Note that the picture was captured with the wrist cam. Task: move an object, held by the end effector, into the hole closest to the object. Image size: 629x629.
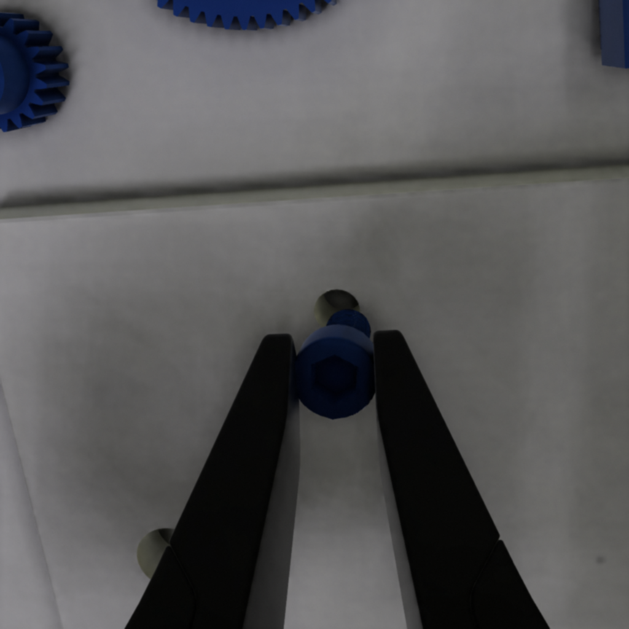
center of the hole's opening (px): (337, 311)
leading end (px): (348, 330)
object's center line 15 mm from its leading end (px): (341, 353)
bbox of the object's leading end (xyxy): [326, 308, 370, 351]
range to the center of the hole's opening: 14.9 cm
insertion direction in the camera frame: [0.13, -0.34, 0.93]
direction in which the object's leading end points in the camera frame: [0.12, -0.24, 0.96]
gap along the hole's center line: 9.8 mm
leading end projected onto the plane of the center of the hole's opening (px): (352, 312)
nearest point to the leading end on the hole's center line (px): (331, 329)
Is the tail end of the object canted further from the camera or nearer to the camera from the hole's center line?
nearer
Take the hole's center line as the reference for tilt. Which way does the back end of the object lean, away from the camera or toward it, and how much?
Toward the camera, 6 degrees.
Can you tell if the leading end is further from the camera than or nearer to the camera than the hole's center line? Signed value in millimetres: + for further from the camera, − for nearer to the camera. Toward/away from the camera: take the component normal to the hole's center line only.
-0.8
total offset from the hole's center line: 3.1 mm
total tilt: 6°
